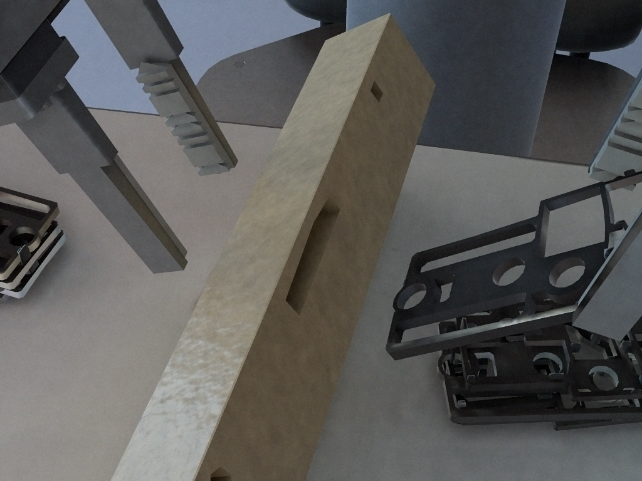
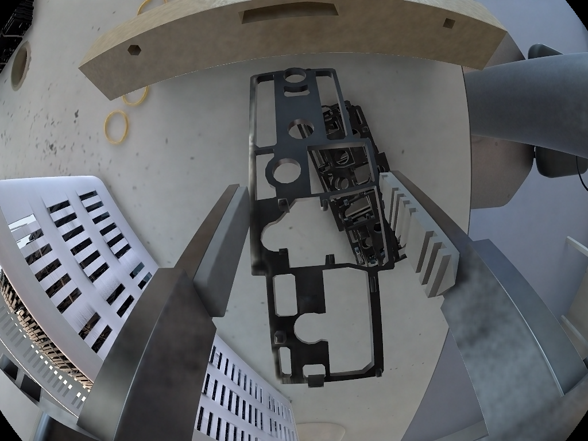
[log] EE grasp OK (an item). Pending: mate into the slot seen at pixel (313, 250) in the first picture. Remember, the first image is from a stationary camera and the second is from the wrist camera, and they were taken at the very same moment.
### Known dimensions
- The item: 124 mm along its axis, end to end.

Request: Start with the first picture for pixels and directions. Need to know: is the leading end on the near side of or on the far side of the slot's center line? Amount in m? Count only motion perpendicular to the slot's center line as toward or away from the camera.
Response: far side, 0.0164 m
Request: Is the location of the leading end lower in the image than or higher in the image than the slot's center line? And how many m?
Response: lower, 0.0209 m
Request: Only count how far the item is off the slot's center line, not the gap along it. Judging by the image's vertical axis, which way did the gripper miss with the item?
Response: Down
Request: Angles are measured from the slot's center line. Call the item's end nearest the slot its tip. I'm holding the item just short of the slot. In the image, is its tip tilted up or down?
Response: Down
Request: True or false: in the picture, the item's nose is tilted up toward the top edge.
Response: False
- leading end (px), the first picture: (396, 306)
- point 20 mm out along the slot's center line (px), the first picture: (371, 235)
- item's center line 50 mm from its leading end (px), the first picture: (555, 264)
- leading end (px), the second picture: (292, 70)
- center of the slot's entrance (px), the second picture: (289, 10)
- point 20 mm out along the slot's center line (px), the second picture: (291, 32)
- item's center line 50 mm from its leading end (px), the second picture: (302, 160)
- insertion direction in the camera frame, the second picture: [-0.05, -0.97, 0.24]
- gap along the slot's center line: 0.0123 m
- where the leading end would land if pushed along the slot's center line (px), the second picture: (291, 55)
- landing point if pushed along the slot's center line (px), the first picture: (361, 313)
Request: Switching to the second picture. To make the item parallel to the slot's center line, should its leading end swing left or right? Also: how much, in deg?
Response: right, 1°
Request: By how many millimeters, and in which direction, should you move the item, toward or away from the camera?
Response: 26.5 mm toward the camera
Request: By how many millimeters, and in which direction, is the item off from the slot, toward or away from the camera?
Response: 26.5 mm away from the camera
